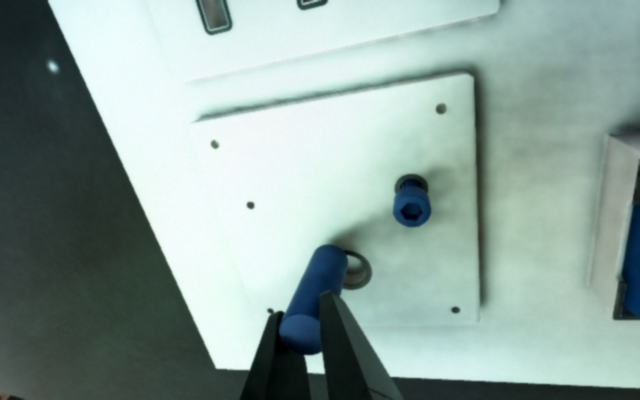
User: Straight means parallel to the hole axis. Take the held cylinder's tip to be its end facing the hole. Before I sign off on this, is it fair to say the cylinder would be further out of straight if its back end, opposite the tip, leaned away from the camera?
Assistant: No

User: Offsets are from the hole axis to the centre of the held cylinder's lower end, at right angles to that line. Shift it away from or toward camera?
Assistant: Away

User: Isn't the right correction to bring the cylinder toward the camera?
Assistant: No

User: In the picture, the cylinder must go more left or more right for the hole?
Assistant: More right

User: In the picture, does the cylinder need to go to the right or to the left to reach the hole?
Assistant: It needs to go to the right.

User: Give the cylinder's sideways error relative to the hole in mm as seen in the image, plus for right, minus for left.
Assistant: -9 mm
